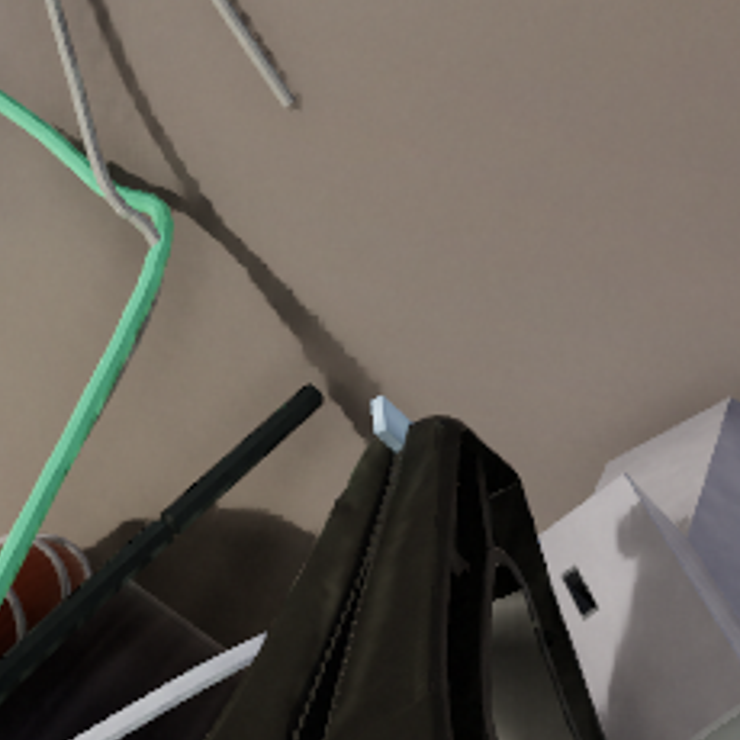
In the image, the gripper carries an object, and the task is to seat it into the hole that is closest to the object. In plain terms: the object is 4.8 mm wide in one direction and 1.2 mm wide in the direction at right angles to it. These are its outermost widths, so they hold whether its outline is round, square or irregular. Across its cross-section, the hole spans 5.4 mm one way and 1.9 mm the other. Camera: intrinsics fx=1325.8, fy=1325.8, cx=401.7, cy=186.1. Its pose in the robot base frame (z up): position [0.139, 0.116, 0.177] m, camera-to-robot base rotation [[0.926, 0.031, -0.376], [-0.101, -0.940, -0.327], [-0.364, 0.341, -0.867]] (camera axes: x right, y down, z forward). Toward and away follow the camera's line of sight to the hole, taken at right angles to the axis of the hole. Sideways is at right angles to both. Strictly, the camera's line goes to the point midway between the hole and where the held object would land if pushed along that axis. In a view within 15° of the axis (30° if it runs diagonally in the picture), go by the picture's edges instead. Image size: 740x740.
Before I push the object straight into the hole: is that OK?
Not yet. Roll the object 12° counterclockwise, as seen from its back end. Then slide it straight in.
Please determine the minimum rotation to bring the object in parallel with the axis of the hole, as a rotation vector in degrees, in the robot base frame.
[0, 0, 0]
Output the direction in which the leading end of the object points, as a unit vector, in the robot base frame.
[0.30, -0.81, -0.50]
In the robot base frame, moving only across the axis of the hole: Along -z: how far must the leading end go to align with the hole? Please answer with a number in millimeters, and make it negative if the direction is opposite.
0
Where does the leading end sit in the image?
x=540, y=560
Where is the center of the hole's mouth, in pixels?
x=579, y=592
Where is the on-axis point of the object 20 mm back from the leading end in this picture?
x=442, y=471
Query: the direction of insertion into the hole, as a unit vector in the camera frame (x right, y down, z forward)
[0.54, 0.60, 0.58]
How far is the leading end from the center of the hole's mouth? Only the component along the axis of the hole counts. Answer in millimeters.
9 mm
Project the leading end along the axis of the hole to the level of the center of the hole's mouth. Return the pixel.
x=579, y=596
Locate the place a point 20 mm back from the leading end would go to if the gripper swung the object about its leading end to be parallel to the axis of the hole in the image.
x=441, y=471
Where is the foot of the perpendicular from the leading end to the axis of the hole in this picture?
x=540, y=556
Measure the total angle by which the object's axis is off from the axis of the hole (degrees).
0
